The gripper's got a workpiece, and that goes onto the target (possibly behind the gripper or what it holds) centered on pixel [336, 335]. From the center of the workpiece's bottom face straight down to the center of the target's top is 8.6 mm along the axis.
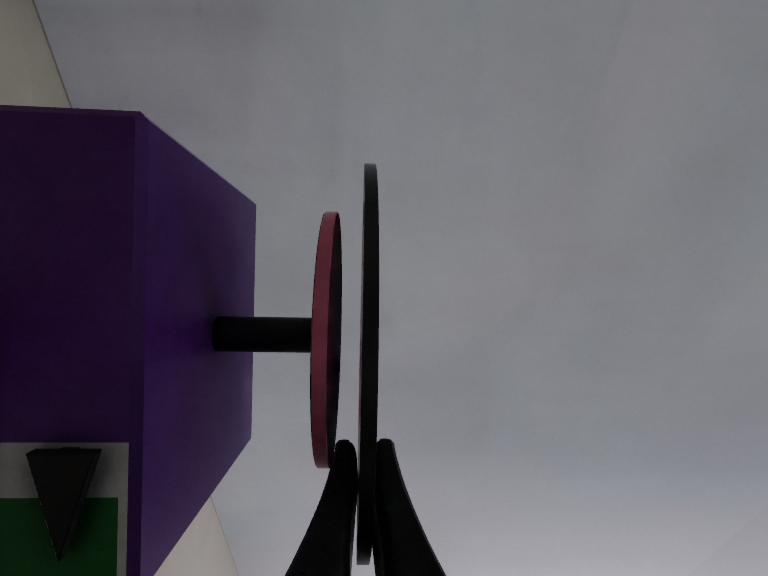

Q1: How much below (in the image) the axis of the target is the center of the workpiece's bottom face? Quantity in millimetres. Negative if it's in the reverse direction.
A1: 5.2
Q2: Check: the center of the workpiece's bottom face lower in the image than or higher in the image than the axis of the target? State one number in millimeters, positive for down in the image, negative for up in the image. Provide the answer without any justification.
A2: 5.2
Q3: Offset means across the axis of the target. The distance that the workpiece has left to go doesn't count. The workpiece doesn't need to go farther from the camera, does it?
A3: No, it doesn't.
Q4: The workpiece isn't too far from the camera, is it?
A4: Yes, it is.
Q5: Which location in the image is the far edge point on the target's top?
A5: (341, 337)
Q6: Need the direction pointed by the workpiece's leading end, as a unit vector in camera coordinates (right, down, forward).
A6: [-1.00, -0.02, -0.06]
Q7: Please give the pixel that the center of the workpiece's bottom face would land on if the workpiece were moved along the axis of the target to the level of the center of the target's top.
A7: (339, 349)
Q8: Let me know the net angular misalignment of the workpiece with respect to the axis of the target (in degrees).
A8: 0
